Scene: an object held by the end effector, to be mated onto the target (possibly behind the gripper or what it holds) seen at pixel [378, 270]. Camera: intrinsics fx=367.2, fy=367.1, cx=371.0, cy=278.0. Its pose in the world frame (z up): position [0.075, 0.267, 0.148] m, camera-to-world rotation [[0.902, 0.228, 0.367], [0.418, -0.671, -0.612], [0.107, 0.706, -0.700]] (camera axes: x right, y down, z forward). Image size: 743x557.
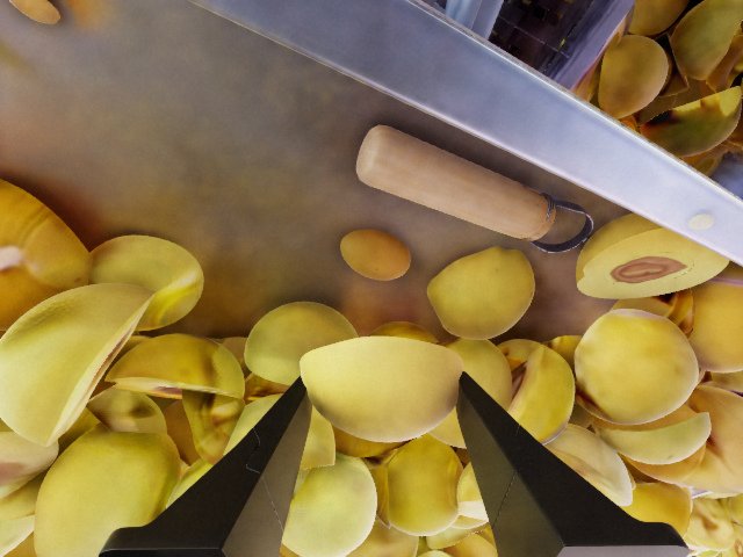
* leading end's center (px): (383, 365)
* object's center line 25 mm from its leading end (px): (386, 429)
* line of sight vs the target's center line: 44°
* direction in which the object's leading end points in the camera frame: [-0.04, -0.85, 0.53]
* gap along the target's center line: 53.3 mm
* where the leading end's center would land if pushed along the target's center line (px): (370, 276)
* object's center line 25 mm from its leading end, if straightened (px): (392, 424)
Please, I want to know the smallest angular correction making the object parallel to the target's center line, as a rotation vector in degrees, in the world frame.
[-13, -2, 0]
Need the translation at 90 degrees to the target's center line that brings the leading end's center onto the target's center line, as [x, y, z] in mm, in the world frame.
[2.0, 5.9, 0.0]
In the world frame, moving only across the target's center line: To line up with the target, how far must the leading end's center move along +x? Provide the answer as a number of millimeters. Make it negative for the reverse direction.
+2.0
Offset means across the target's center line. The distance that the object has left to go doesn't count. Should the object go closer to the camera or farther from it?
Closer
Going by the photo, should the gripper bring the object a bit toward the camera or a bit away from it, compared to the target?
A bit toward the camera, 4.0 mm.
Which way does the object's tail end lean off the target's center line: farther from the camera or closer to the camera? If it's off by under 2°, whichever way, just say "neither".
farther
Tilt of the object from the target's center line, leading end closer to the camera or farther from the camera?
closer
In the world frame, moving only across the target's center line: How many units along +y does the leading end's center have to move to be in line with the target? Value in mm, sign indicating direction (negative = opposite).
+5.9
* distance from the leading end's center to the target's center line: 6.2 mm
